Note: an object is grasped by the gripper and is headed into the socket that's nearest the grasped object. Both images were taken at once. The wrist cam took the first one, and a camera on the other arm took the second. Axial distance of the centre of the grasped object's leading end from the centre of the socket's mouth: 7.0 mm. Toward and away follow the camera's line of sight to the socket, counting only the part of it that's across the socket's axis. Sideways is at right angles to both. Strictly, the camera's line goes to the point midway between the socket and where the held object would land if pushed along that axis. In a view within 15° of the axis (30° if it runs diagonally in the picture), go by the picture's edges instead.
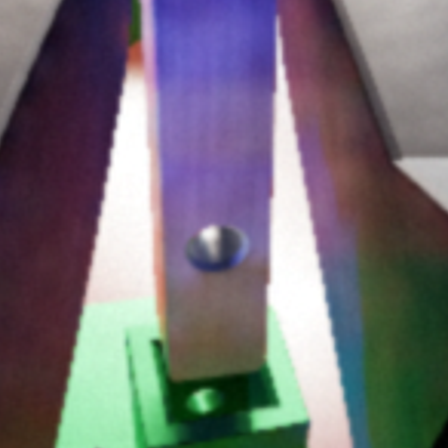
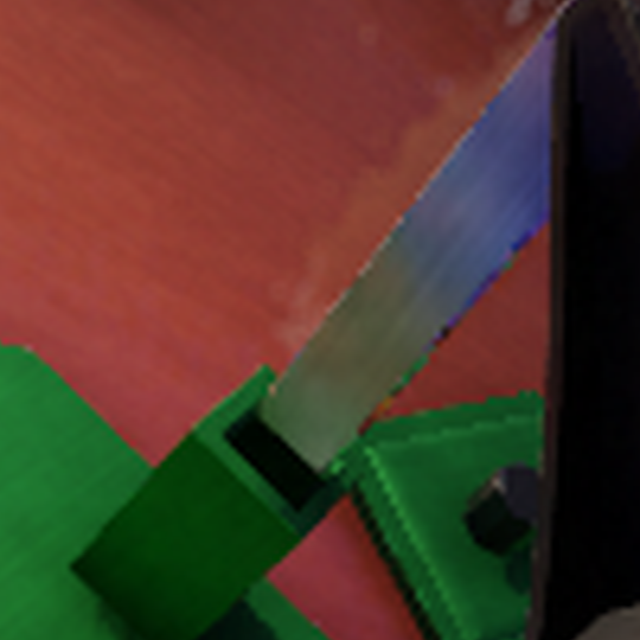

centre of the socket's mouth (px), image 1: (213, 373)
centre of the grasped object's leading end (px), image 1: (209, 347)
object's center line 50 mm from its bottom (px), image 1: (206, 71)
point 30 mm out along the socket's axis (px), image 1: (213, 243)
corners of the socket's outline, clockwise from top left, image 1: (154, 342), (253, 326), (276, 404), (170, 422)
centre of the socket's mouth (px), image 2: (284, 449)
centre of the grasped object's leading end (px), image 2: (305, 428)
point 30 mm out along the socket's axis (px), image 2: (390, 342)
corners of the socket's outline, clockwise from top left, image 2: (224, 436), (273, 392), (341, 461), (296, 508)
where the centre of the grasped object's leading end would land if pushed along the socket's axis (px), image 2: (282, 451)
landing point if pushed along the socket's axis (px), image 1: (209, 374)
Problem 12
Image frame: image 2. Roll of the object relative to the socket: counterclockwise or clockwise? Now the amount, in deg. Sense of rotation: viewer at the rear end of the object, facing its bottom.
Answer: clockwise, 2°
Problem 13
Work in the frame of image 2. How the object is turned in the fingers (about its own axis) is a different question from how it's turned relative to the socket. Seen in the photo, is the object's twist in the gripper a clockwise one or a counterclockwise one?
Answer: It's a counterclockwise twist.
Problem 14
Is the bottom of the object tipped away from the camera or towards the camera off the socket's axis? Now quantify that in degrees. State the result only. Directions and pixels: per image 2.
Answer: towards, 1°
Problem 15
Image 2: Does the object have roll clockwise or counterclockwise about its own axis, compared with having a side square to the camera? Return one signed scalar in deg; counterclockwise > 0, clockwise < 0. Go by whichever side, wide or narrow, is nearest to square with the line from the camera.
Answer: -6
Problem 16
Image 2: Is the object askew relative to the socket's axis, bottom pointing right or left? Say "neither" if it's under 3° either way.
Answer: right
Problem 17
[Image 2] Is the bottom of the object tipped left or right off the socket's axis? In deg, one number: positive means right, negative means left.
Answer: 4
